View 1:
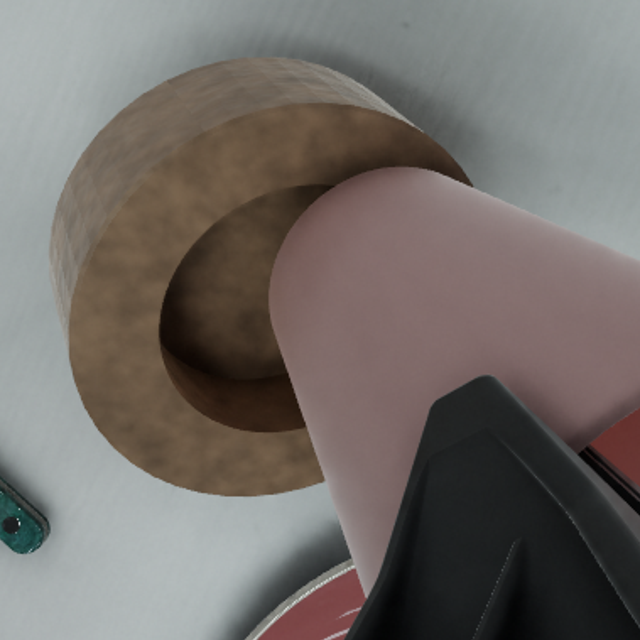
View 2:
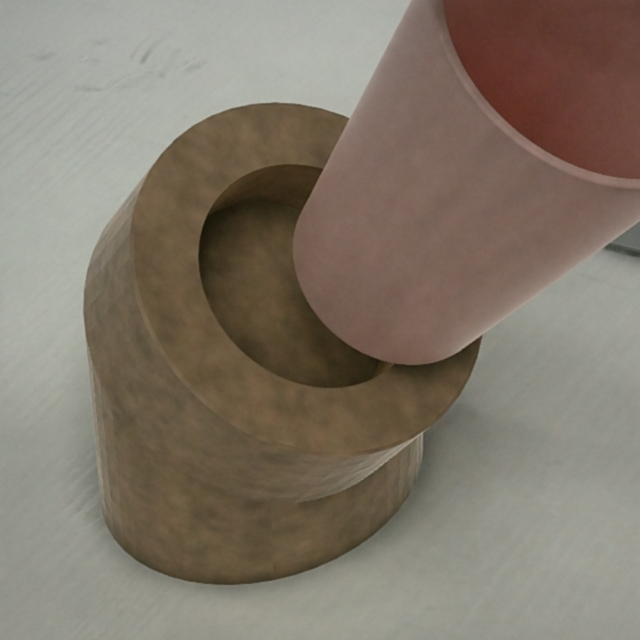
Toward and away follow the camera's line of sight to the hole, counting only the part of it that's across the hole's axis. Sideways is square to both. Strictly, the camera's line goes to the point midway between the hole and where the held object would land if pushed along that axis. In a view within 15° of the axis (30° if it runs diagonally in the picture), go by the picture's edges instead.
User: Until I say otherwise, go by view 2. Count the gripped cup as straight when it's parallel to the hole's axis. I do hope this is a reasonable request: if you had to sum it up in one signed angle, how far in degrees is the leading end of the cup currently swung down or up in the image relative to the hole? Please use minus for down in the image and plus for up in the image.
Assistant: -3.5°
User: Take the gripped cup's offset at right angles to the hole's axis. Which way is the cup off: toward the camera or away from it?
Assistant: Away from the camera, 16.9 mm.
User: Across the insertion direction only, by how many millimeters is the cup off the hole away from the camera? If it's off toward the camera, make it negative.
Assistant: +16.9 mm
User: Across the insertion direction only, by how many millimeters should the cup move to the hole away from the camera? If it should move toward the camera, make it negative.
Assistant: -16.9 mm
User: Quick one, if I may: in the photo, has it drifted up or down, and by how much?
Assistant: Down, 14.7 mm
